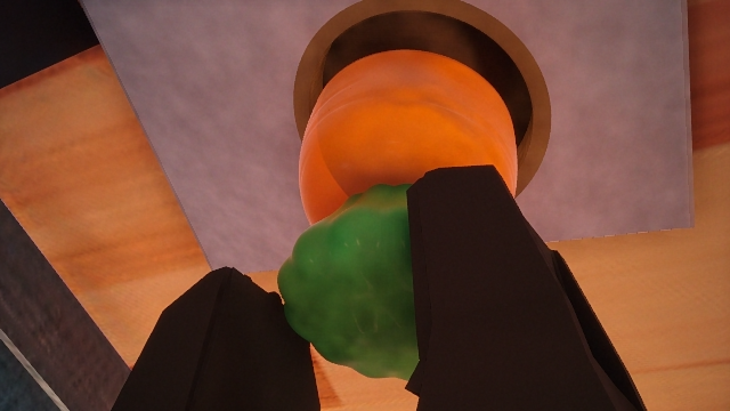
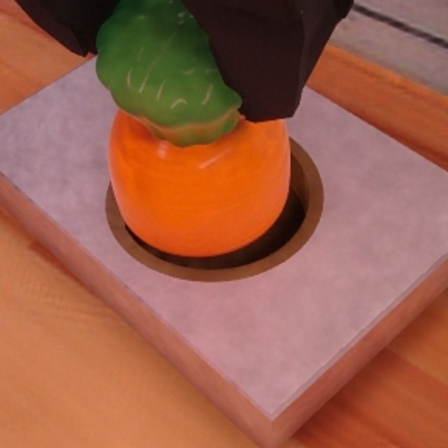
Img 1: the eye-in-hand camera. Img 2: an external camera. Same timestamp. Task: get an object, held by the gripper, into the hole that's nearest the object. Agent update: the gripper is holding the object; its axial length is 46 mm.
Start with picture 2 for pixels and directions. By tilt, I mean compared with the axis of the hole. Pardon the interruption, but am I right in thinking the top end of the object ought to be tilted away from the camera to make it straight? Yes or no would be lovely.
Yes

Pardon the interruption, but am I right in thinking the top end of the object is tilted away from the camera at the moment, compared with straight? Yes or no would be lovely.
No

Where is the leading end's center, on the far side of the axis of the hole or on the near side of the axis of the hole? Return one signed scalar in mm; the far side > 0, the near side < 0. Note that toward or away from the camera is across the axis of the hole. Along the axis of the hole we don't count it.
-0.6

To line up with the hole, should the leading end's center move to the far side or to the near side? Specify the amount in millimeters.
far side, 0.6 mm

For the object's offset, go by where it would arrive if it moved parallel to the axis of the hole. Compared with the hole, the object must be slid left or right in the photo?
Right

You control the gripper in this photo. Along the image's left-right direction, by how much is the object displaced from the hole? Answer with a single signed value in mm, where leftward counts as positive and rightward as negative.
+2.3 mm

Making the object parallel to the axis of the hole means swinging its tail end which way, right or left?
right

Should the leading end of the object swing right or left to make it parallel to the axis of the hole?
left
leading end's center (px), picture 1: (409, 142)
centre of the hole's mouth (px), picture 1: (414, 123)
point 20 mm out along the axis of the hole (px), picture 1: (396, 177)
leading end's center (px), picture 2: (202, 184)
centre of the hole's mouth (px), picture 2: (213, 192)
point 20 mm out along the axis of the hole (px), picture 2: (209, 123)
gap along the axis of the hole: 3.3 mm
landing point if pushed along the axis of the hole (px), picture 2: (202, 194)
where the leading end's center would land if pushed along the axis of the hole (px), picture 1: (412, 134)
